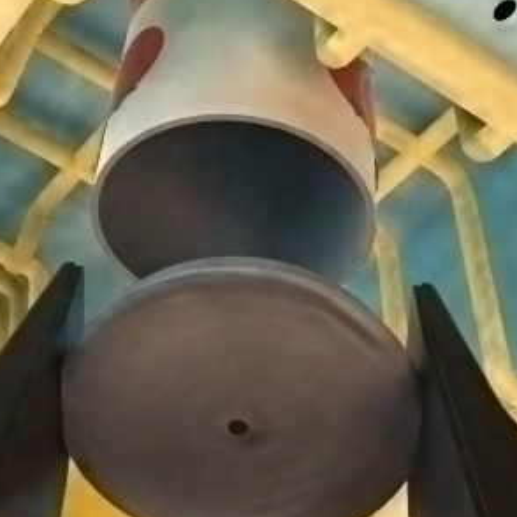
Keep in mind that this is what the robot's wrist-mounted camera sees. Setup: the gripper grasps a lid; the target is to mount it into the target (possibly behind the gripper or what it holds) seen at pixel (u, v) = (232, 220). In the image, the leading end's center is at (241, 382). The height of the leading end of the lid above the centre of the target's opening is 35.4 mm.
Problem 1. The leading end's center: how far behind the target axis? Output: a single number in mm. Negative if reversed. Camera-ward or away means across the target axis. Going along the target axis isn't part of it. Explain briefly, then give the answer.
Leading end at (241, 382), target at (232, 220)
Gap along the axis ≈ 35.4 mm
Pushed straight in, it lands at (254, 190)
Its miss has a component of 31.8 px toward the viewer
Scale that way ≈ 4.67 px/mm
Offset = 31.8 / 4.67 = 6.8 mm
=> -6.8
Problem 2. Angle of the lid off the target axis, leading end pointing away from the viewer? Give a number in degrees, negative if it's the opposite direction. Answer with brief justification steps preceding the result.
Leading end at (241, 382)
10 mm back along its center line: (237, 441)
If it were straight, that would be at (237, 449)
The difference has a component of 7.6 px toward the viewer
At about 4.93 px/mm, that's 7.6 / 4.93 = 1.5 mm
Its back end leans asin(1.5 / 10) = 9° that way, so its leading end points away from the viewer
=> 9
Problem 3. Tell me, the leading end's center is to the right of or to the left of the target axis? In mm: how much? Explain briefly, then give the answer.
Leading end at (241, 382), target at (232, 220)
Gap along the axis ≈ 35.4 mm
Pushed straight in, it lands at (254, 190)
Its miss has a component of 19.8 px to the right
Scale that way ≈ 6.53 px/mm
Offset = 19.8 / 6.53 = 3.0 mm
=> 3.0 mm right
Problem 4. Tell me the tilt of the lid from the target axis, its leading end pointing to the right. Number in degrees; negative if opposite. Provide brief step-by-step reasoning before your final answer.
Leading end at (241, 382)
10 mm back along its center line: (237, 441)
If it were straight, that would be at (237, 449)
The difference has a component of 0.0 px to the right
At about 8.18 px/mm, that's 0.0 / 8.18 = 0.0 mm
Its back end leans asin(0.0 / 10) = 0° that way
=> 0
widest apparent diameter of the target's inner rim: 272 px
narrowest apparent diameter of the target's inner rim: 192 px
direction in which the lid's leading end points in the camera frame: [0.08, -0.46, 0.88]
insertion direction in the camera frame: [0.08, -0.59, 0.80]
